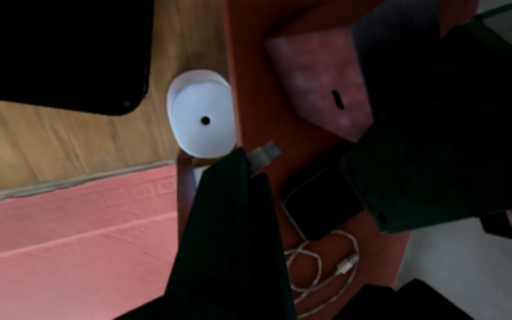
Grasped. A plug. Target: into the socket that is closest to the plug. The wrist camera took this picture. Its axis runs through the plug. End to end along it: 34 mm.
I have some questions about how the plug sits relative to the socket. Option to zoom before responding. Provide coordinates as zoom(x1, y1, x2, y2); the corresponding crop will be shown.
zoom(230, 40, 380, 190)
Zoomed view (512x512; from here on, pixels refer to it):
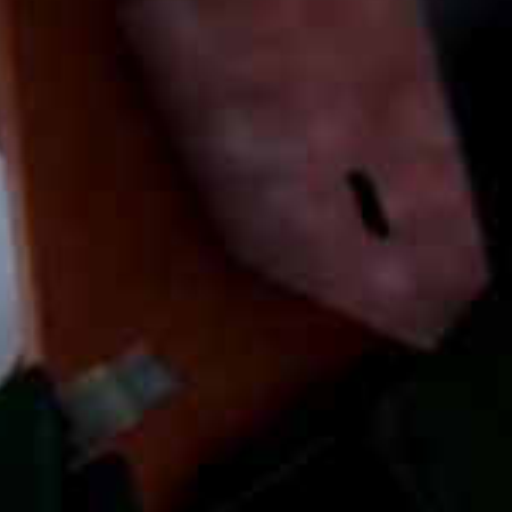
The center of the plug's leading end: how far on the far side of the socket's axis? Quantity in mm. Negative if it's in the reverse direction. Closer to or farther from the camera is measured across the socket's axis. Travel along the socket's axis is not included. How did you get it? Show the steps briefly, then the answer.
Leading end at (160, 362), socket at (368, 204)
Gap along the axis ≈ 39.7 mm
Pushed straight in, it lands at (387, 206)
Its miss has a component of 15.2 px nearer to the camera
Scale that way ≈ 3.35 px/mm
Offset = 15.2 / 3.35 = 4.5 mm
So: -4.5
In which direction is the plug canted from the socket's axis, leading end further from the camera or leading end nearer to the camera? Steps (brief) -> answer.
If it were straight, the plug would be seen about 82° from end-on
It's seen about 95° from end-on
Its back end leans 95 - 82 = 13° further from the camera, so its leading end points nearer to the camera
So: nearer
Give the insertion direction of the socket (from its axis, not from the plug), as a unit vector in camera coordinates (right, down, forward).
[0.82, -0.57, 0.04]
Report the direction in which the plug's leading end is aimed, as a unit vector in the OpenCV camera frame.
[0.80, -0.56, -0.19]
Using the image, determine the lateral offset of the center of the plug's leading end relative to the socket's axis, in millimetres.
4.9
